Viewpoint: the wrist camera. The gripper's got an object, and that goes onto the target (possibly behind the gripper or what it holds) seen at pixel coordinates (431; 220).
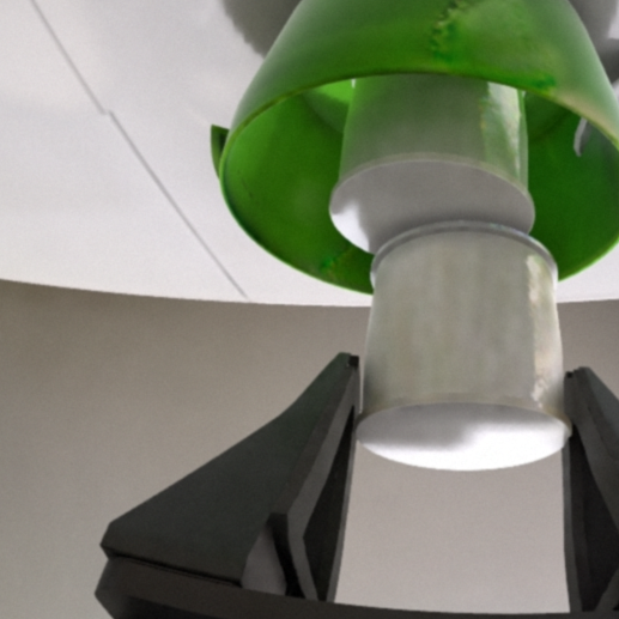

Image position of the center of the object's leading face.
[464, 276]
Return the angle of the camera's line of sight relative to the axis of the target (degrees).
59
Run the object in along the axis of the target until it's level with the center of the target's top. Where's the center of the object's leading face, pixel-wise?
[464, 263]
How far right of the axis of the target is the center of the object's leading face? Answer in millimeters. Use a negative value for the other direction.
8.7
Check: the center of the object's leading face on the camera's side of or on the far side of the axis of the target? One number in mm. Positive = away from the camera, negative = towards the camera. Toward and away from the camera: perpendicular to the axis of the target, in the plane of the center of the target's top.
21.4
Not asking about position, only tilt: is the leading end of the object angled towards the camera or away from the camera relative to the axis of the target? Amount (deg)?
7 degrees away
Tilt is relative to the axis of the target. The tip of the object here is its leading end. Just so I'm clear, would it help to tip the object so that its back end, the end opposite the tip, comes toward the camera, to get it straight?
No
